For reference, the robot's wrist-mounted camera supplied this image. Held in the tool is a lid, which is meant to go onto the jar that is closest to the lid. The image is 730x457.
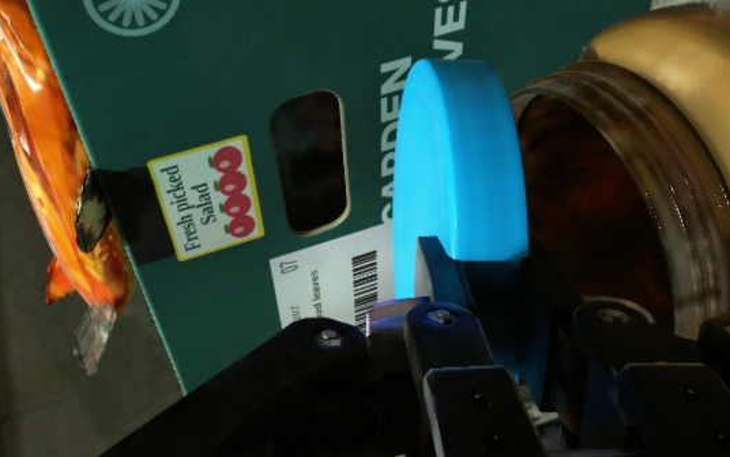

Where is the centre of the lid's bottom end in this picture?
[475, 246]

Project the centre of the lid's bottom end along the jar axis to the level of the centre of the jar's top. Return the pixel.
[540, 224]

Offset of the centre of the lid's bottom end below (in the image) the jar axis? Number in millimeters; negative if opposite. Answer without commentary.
-8.0

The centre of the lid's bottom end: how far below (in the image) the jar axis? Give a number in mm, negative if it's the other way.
-8.0

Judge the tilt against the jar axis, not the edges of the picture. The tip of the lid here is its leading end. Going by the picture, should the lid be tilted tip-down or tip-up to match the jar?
tip-up

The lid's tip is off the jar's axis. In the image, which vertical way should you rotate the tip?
Up

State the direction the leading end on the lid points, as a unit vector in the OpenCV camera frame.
[1.00, -0.02, 0.07]

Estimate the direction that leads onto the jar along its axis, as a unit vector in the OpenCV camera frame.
[0.93, -0.30, 0.21]

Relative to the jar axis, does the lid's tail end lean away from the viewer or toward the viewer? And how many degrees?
7° away

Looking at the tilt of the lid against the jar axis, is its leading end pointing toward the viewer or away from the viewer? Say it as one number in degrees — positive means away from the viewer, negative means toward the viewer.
-7

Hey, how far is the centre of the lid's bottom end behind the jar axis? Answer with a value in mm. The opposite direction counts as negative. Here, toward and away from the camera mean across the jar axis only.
7.2

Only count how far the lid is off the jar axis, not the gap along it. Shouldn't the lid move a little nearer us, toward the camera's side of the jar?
Yes

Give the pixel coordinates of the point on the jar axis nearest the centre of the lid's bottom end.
[496, 272]

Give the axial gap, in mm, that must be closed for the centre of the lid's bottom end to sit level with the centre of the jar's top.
18.9 mm

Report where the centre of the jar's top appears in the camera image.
[562, 250]

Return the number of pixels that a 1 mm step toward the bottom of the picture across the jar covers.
4.0

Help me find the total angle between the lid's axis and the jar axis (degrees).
18
